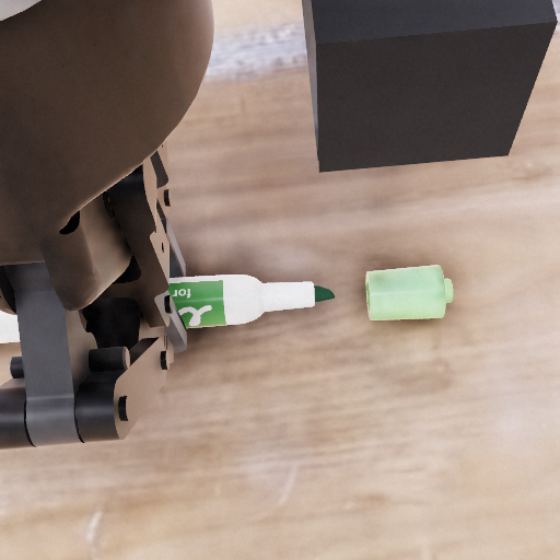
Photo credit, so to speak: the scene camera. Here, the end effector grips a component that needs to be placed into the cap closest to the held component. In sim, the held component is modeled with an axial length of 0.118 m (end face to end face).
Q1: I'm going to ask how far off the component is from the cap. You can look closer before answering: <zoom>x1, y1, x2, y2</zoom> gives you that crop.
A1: <zoom>230, 200, 390, 360</zoom>
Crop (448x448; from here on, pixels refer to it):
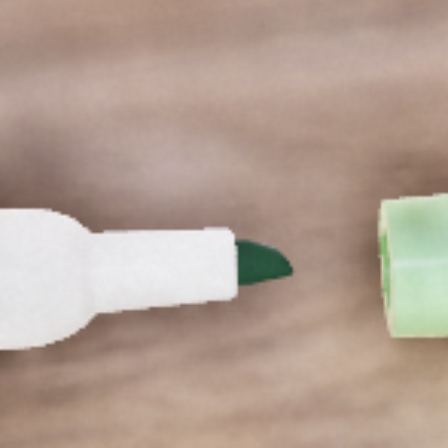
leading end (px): (292, 264)
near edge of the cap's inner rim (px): (390, 269)
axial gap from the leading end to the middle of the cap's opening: 10.7 mm
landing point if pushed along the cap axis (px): (385, 258)
